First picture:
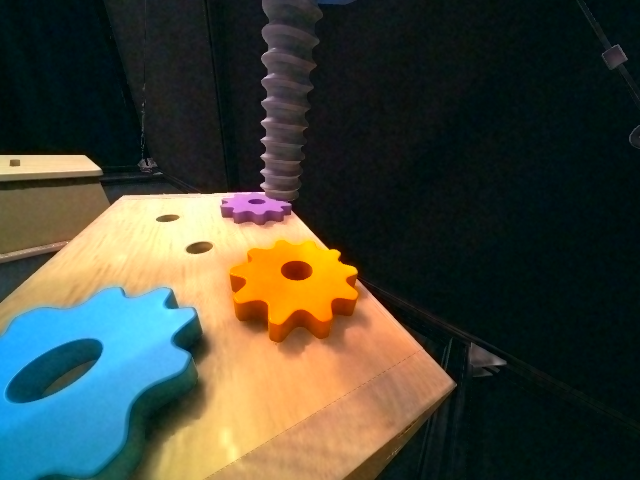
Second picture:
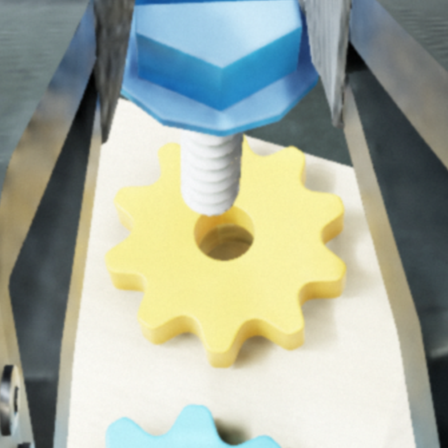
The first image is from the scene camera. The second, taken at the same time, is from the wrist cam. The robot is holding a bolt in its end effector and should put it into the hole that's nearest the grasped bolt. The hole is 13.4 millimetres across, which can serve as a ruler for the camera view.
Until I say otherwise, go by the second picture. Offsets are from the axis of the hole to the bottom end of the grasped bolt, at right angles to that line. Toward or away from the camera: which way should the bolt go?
Away from the camera
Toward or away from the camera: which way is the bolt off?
Toward the camera
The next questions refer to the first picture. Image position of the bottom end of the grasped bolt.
(282, 195)
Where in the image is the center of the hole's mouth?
(297, 269)
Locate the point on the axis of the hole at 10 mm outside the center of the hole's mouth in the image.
(298, 249)
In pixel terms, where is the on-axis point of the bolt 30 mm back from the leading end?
(291, 72)
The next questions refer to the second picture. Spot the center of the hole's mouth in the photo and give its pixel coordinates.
(224, 231)
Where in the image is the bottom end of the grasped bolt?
(210, 189)
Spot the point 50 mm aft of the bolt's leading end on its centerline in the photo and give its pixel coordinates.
(214, 28)
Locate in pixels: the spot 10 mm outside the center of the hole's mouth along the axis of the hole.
(221, 210)
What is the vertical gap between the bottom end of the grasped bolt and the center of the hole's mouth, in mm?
33 mm
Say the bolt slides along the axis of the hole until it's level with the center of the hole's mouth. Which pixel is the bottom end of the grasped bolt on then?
(222, 265)
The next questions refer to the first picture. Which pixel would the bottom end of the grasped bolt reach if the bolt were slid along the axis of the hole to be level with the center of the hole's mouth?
(281, 277)
